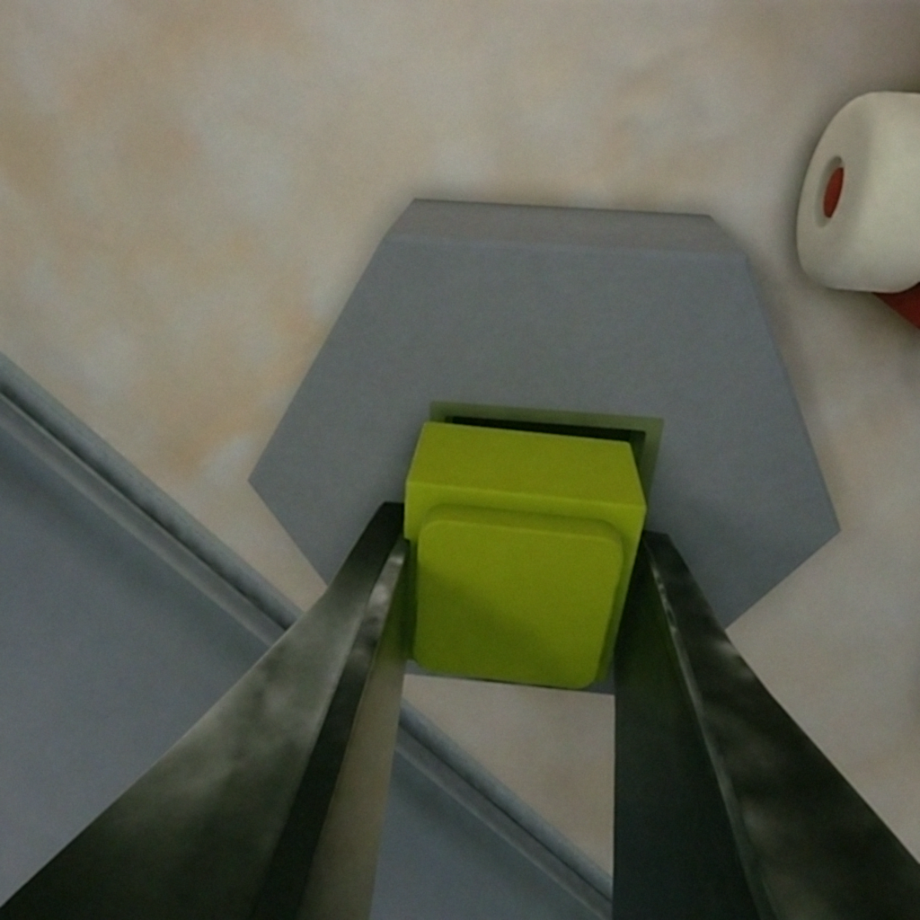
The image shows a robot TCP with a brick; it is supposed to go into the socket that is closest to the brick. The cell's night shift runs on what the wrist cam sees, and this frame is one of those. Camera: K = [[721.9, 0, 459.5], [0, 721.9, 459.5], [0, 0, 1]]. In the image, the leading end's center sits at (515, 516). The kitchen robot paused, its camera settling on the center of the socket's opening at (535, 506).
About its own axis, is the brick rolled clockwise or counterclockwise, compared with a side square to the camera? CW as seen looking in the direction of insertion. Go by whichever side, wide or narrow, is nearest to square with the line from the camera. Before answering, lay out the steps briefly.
Across its leading end, its midline runs from (420, 506) to (612, 527)
Square to the camera, that would run from (419, 512) to (613, 521)
So it's rolled about 4° clockwise
Final answer: clockwise

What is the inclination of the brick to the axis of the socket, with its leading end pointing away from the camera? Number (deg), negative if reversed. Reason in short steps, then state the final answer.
Leading end at (515, 516)
20 mm back along its center line: (512, 594)
If it were straight, that would be at (510, 597)
The difference has a component of 3.3 px closer to the camera
At about 5.48 px/mm, that's 3.3 / 5.48 = 0.6 mm
Its tail end leans asin(0.6 / 20) = 2° that way, so its leading end points farther from the camera
Final answer: 2

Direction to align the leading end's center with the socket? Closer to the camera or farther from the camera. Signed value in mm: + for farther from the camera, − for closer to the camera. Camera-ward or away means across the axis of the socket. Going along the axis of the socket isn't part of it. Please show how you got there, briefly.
Leading end at (515, 516), socket at (535, 506)
Gap along the axis ≈ 5.7 mm
Pushed straight in, it lands at (516, 497)
Its miss has a component of 7.8 px closer to the camera
Scale that way ≈ 4.87 px/mm
Offset = 7.8 / 4.87 = 1.6 mm
Final answer: 1.6

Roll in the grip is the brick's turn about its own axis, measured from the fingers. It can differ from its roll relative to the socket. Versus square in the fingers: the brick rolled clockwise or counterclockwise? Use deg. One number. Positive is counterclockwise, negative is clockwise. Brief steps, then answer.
Across its leading end, its midline runs from (420, 506) to (612, 527)
Square in the fingers, that would run from (419, 507) to (612, 526)
So it's rolled about 1° clockwise
Final answer: -1

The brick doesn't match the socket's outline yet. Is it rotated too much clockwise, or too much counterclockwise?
It's rotated too much clockwise.

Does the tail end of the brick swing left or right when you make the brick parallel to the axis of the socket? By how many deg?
1° left

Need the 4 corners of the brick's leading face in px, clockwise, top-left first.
(424, 420), (630, 441), (596, 603), (416, 582)

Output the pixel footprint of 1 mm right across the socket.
5.8

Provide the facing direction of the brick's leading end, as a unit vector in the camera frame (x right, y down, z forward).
[0.09, -0.47, 0.88]

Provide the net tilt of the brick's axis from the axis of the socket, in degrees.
2
